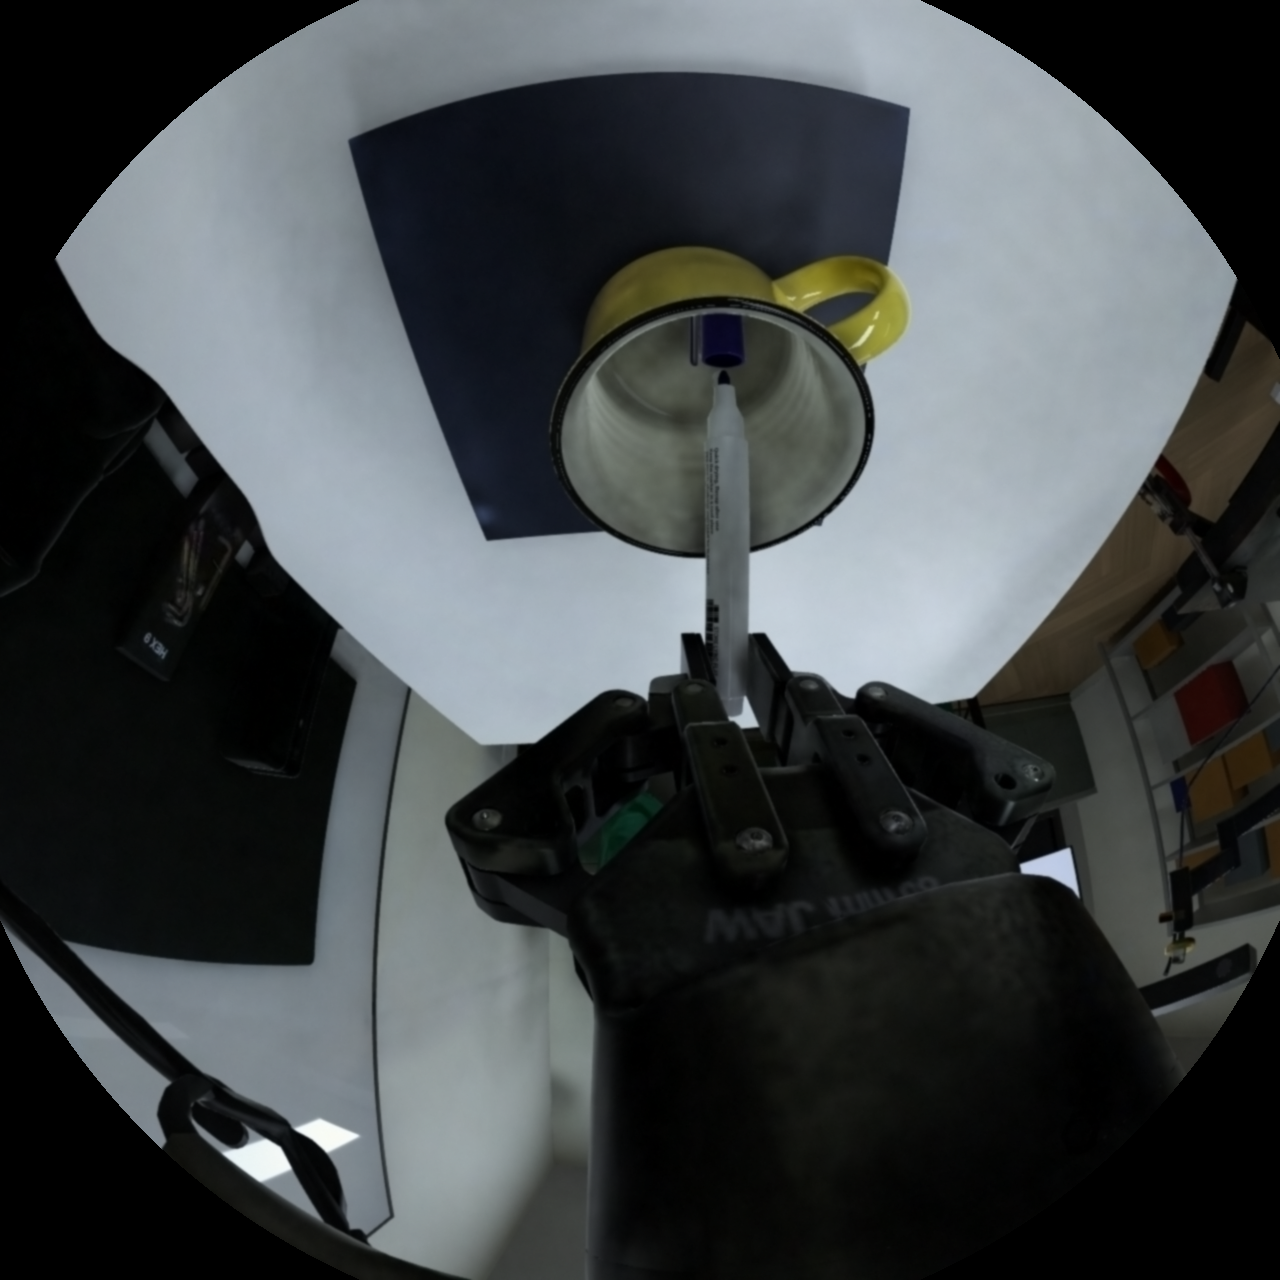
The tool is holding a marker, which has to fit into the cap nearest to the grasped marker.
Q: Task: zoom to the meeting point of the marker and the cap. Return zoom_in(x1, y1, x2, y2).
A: zoom_in(670, 340, 770, 440)
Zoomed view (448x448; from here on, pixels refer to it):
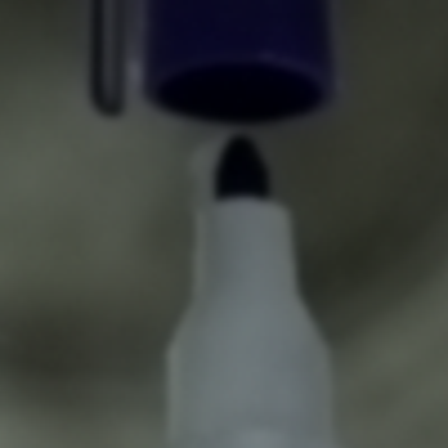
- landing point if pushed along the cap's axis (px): [238, 101]
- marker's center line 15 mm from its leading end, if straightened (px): [244, 306]
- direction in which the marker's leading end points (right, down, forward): [0.01, -1.00, -0.10]
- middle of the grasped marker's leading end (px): [239, 135]
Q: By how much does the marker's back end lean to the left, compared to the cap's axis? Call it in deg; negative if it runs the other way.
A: -1
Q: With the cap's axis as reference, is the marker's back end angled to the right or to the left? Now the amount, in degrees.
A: 1° right
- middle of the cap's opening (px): [239, 93]
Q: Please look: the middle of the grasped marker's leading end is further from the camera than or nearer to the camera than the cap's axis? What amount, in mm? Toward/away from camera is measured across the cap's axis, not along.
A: 2 mm further
